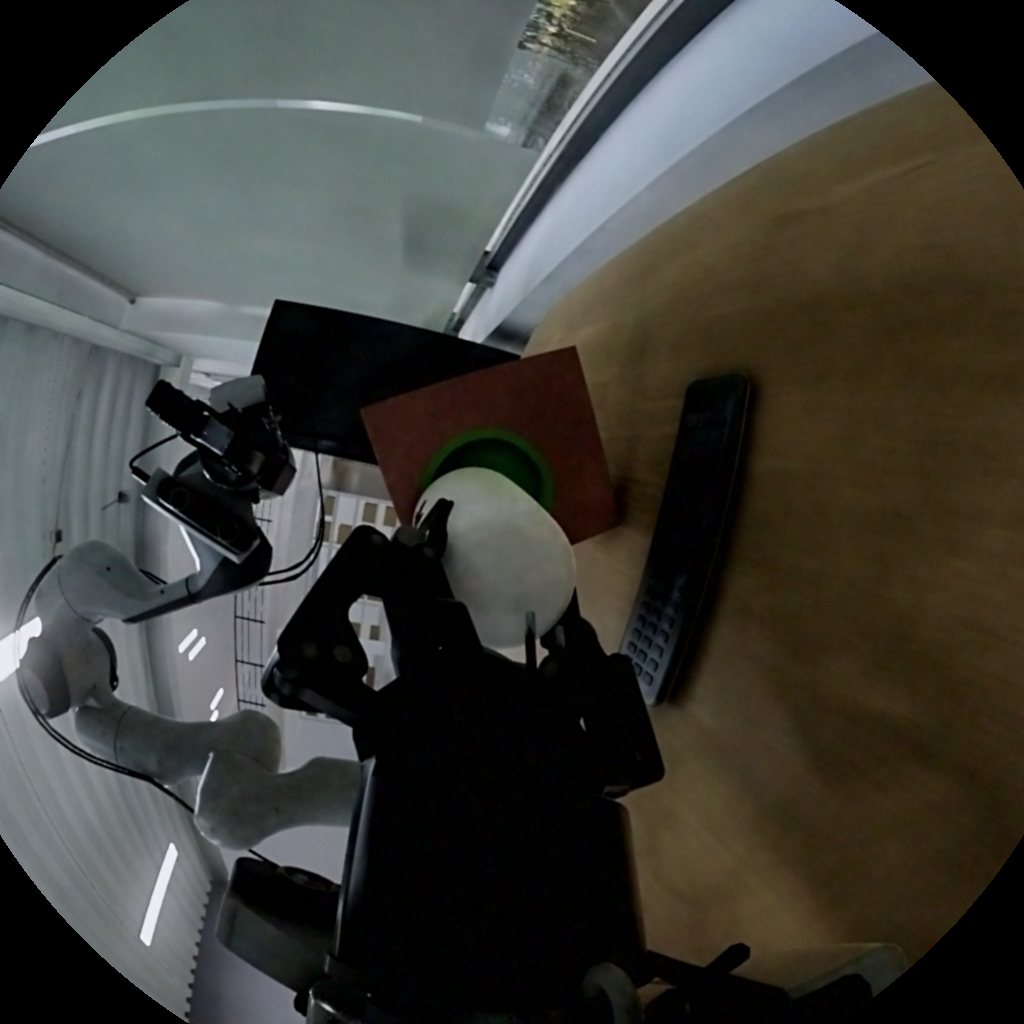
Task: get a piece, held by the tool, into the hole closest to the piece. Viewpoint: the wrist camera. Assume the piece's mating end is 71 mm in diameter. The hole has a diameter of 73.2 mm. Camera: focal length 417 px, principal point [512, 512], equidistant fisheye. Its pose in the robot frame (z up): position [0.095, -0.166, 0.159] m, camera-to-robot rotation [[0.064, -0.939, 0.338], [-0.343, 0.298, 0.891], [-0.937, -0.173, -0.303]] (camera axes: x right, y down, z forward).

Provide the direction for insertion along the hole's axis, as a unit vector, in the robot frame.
[0.50, 0.87, 0.00]

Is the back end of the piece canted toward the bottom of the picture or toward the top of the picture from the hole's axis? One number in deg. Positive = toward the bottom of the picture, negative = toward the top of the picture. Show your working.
Leading end at [472, 525]
50 mm back along its center line: [486, 553]
If it were straight, that would be at [489, 549]
The difference has a component of 4.0 px toward the bottom of the picture
At about 1.94 px/mm, that's 4.0 / 1.94 = 2.1 mm
Its back end leans asin(2.1 / 50) = 2° that way, so its leading end points toward the top of the picture
=> 2

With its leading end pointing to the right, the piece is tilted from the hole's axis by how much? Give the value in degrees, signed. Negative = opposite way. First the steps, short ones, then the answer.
Leading end at [472, 525]
50 mm back along its center line: [486, 553]
If it were straight, that would be at [489, 549]
The difference has a component of 3.6 px to the left
At about 2.0 px/mm, that's 3.6 / 2.0 = 1.8 mm
Its back end leans asin(1.8 / 50) = 2° that way, so its leading end points to the right
=> 2

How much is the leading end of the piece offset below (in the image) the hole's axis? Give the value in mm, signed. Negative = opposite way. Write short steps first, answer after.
Leading end at [472, 525], hole at [489, 498]
Gap along the axis ≈ 4.0 mm
Pushed straight in, it lands at [470, 523]
Its miss has a component of 24.3 px toward the bottom of the picture
Scale that way ≈ 1.6 px/mm
Offset = 24.3 / 1.6 = 15.2 mm
=> 15.2

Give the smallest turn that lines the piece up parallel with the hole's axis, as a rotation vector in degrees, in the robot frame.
[1, -1, 3]

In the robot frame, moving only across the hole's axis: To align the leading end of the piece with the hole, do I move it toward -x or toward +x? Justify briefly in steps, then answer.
Move to the right ≈ 11.6 mm, along [0.20, -0.12, -0.97]
Move toward the bottom of the picture ≈ -15.2 mm, along [-0.84, 0.48, -0.23]
x: 11.6 × 0.2 + -15.2 × -0.84 = 15.1 mm
=> +x

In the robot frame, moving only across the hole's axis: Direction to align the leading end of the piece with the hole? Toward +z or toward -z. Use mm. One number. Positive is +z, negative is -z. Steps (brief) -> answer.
Move to the right ≈ 11.6 mm, along [0.20, -0.12, -0.97]
Move toward the bottom of the picture ≈ -15.2 mm, along [-0.84, 0.48, -0.23]
z: 11.6 × -0.97 + -15.2 × -0.23 = -7.8 mm
=> -7.8
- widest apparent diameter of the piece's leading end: 116 px
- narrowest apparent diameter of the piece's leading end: 110 px
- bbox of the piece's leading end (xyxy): [413, 467, 528, 578]
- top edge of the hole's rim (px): [488, 438]
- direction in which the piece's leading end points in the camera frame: [-0.23, -0.25, 0.94]
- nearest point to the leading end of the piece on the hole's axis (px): [490, 499]
